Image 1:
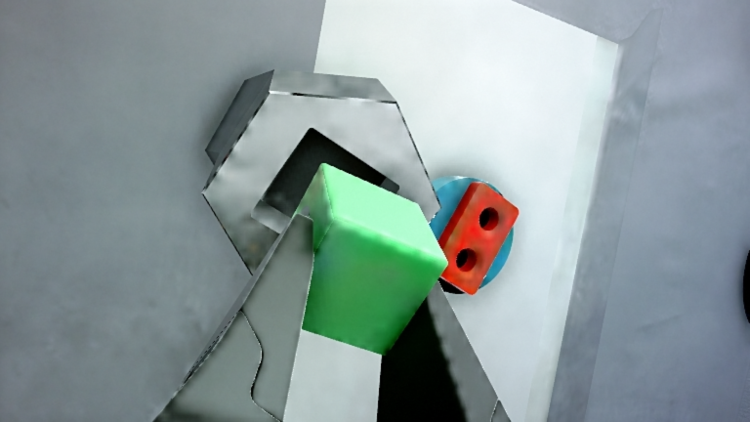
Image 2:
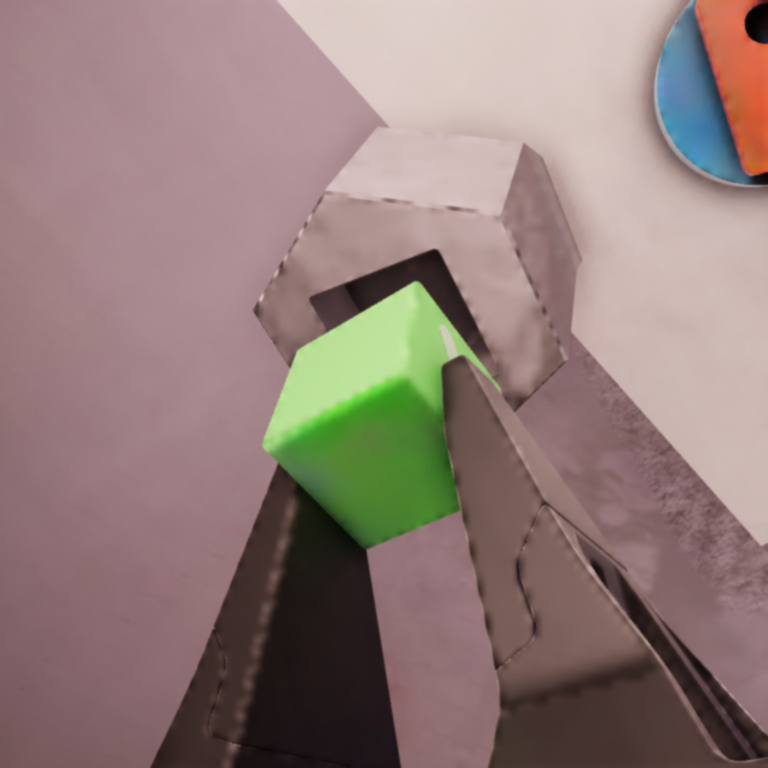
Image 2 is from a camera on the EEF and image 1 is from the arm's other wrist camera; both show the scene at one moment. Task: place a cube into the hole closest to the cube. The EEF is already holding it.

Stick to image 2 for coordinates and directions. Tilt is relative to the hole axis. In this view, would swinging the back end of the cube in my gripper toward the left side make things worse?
No
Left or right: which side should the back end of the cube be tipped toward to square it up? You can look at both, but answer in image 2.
Left
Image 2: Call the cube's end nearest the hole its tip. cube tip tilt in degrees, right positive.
-7
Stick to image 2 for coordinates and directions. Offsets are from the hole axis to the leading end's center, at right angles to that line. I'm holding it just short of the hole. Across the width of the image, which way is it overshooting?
To the right.
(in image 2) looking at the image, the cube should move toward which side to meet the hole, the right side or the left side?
the left side
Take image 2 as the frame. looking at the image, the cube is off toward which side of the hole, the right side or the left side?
the right side
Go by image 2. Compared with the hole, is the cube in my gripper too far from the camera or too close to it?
It's too close to the camera.
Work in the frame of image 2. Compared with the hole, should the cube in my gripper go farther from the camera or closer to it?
It should go farther from the camera.
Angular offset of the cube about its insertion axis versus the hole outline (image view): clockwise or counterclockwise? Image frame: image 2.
counterclockwise
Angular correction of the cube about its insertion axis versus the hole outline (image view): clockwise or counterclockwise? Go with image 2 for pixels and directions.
clockwise
